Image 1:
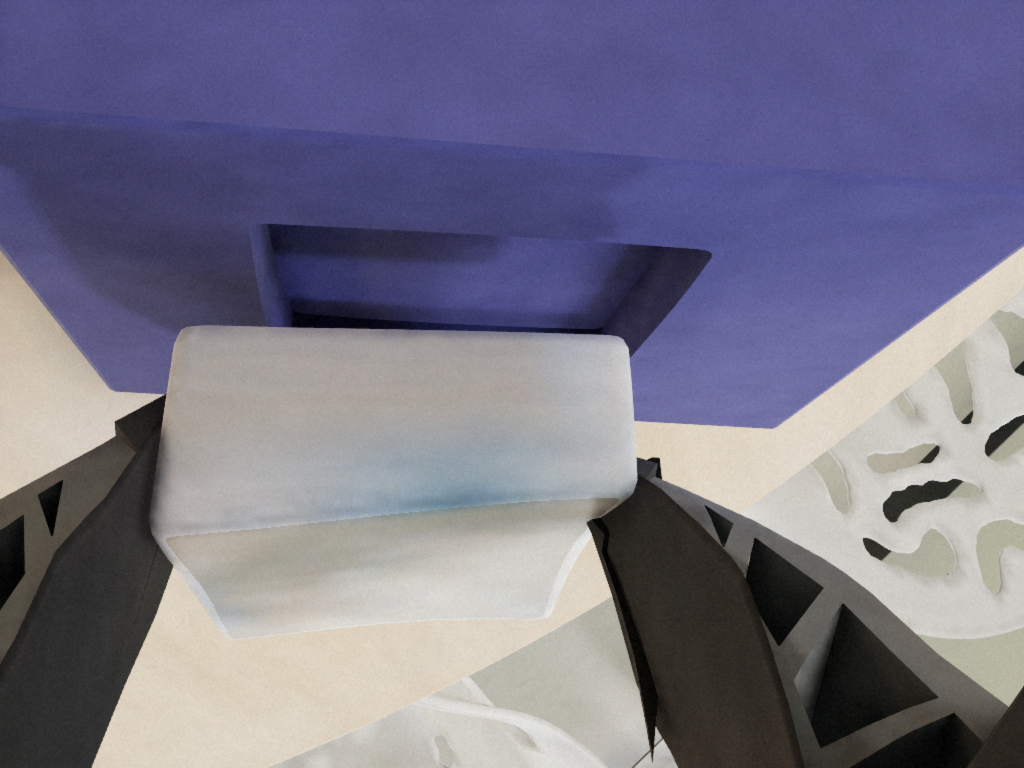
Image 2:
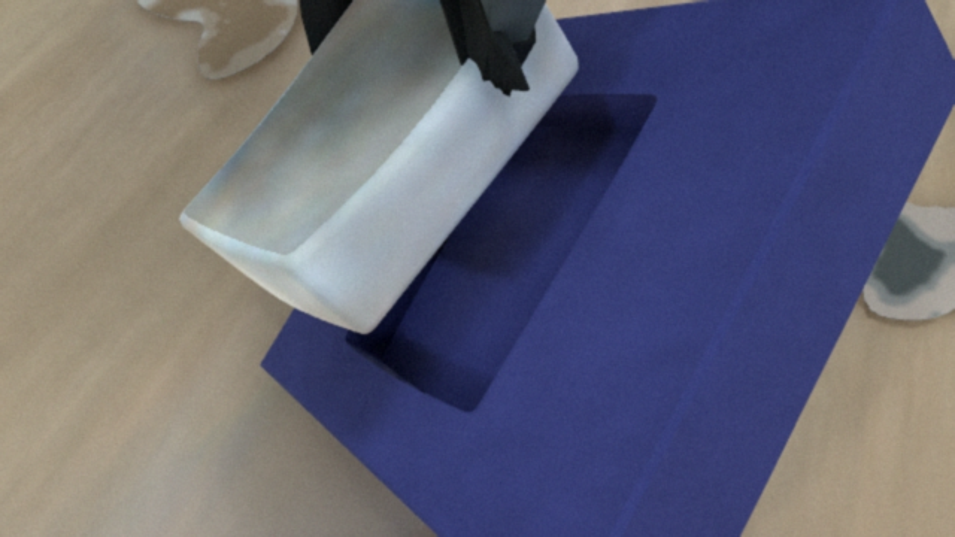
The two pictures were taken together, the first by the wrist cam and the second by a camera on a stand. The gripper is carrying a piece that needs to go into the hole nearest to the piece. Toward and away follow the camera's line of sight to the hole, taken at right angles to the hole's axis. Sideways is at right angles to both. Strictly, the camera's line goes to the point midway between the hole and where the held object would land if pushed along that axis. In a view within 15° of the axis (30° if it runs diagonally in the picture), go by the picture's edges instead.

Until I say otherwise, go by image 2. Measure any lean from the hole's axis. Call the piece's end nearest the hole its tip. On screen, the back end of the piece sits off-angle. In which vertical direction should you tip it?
Down
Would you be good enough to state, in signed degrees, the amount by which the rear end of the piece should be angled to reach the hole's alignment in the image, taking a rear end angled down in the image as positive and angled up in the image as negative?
+9°
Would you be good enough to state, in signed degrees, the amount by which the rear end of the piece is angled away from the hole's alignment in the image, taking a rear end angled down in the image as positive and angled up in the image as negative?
-9°
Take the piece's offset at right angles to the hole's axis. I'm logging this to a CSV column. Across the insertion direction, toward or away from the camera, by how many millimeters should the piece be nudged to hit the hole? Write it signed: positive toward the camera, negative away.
7.4
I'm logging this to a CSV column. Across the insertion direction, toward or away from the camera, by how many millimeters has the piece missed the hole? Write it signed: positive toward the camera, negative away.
-7.4
